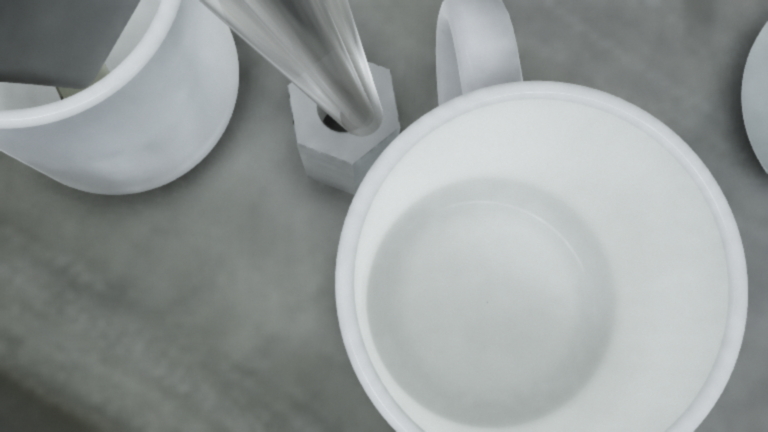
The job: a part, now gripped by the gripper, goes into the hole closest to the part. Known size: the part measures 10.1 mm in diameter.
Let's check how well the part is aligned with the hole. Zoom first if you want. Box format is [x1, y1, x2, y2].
[250, 10, 420, 180]
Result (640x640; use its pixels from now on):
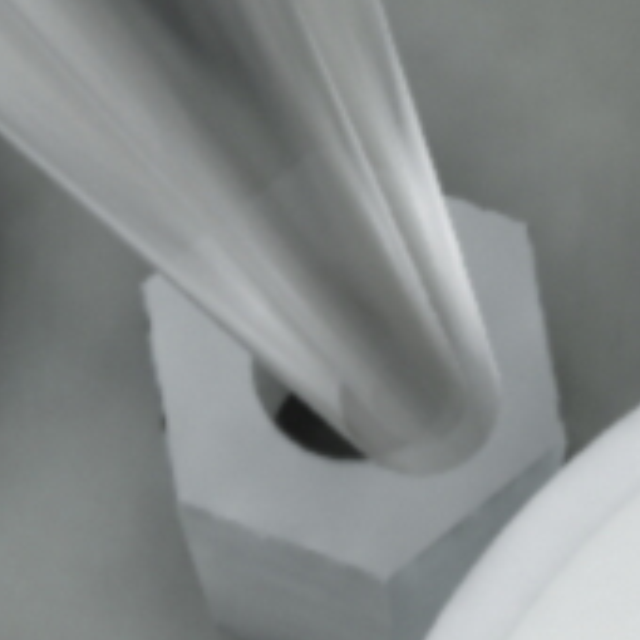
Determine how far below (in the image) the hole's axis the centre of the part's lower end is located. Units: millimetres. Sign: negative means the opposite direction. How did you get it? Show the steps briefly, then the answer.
Leading end at (420, 396), hole at (352, 361)
Gap along the axis ≈ 1.0 mm
Pushed straight in, it lands at (420, 400)
Its miss has a component of 38.5 px toward the bottom of the picture
Scale that way ≈ 15.47 px/mm
Offset = 38.5 / 15.47 = 2.5 mm
So: 2.5
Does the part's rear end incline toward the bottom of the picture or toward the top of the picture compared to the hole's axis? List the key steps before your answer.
Leading end at (420, 396)
50 mm back along its center line: (374, 325)
If it were straight, that would be at (417, 153)
The difference has a component of 167.7 px toward the bottom of the picture
At about 19.77 px/mm, that's 167.7 / 19.77 = 8.5 mm
Its rear end leans asin(8.5 / 50) = 10° that way, so its leading end points toward the top of the picture
So: Down
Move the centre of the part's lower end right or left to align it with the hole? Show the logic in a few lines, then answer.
Leading end at (420, 396), hole at (352, 361)
Gap along the axis ≈ 1.0 mm
Pushed straight in, it lands at (420, 400)
Its miss has a component of 67.6 px right
Scale that way ≈ 15.86 px/mm
Offset = 67.6 / 15.86 = 4.3 mm
So: Left
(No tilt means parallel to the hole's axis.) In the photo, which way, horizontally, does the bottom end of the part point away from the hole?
Right
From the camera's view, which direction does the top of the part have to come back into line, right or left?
Right
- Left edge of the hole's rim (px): (250, 360)
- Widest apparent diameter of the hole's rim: 204 px
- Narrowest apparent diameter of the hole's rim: 197 px
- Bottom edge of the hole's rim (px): (352, 461)
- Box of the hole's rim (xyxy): [251, 262, 454, 460]
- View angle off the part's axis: 5°
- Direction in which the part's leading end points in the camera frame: [0.02, -0.03, 1.00]
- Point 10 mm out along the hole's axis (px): (349, 320)
